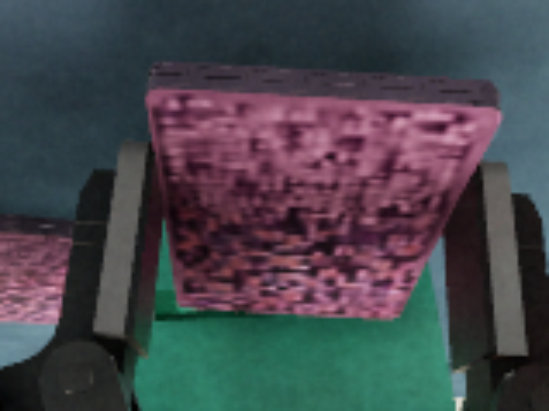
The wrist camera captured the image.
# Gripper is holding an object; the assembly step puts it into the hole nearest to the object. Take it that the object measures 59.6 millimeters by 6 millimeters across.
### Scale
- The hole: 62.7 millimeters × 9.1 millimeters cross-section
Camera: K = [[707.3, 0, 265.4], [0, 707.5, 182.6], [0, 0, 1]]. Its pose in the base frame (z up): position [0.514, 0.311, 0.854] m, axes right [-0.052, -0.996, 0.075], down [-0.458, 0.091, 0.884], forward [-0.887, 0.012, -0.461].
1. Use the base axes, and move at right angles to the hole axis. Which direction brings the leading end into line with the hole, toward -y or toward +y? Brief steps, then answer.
Move to the right ≈ -7.5 mm, along [-0.13, -0.92, 0.36]
Move away from the viewer ≈ 2.8 mm, along [-0.05, -0.35, -0.93]
y: -7.5 × -0.92 + 2.8 × -0.35 = 5.9 mm
Answer: +y
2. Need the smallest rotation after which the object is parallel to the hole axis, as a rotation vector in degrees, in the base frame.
[-1, -5, -2]
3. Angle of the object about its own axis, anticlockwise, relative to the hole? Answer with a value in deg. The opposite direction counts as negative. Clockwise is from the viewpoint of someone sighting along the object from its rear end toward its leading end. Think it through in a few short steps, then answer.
Across its leading end, its midline runs from [180, 298] to [395, 309]
Matched to the hole, that would run from [179, 310] to [393, 298]
So it's rolled about 7° clockwise
Answer: -7
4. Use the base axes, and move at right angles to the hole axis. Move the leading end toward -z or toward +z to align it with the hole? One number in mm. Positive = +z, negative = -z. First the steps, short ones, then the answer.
Move to the right ≈ -7.5 mm, along [-0.13, -0.92, 0.36]
Move away from the viewer ≈ 2.8 mm, along [-0.05, -0.35, -0.93]
z: -7.5 × 0.36 + 2.8 × -0.93 = -5.3 mm
Answer: -5.3
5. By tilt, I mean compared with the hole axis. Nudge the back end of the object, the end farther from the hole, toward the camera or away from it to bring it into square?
Toward the camera
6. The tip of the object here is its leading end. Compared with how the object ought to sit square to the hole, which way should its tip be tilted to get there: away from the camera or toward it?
Away from the camera
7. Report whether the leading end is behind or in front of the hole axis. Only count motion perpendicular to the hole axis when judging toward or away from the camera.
In front
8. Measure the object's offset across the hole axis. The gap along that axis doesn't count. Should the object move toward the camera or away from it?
away
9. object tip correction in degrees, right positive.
-4
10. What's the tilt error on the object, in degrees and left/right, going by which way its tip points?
4° right
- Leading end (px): [288, 304]
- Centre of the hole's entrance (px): [260, 301]
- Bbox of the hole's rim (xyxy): [151, 282, 368, 321]
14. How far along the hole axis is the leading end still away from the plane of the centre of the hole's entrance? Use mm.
Can't tell exactly from this far: roughly 0 to 20 mm. A closer look would settle it.
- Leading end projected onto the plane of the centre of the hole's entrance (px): [282, 317]
